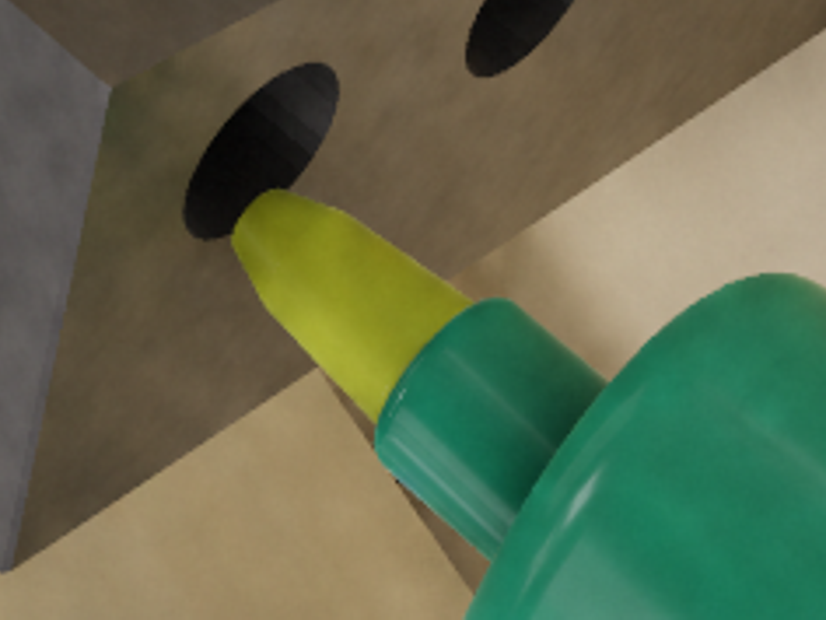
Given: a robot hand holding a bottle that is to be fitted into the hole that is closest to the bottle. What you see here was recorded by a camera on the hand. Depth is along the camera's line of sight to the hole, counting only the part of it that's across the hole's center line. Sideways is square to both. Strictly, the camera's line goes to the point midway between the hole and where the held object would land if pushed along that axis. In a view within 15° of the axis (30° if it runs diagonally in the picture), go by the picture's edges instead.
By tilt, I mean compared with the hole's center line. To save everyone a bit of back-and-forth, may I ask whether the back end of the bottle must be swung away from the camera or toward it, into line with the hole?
Toward
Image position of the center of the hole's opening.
(262, 151)
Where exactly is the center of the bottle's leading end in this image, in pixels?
(255, 216)
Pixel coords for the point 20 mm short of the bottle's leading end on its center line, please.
(475, 406)
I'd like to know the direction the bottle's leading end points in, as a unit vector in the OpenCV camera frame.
[-0.69, -0.53, 0.49]
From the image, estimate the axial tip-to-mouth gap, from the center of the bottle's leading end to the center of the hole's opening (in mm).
2.5
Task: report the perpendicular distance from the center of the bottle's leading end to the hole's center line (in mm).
3.7
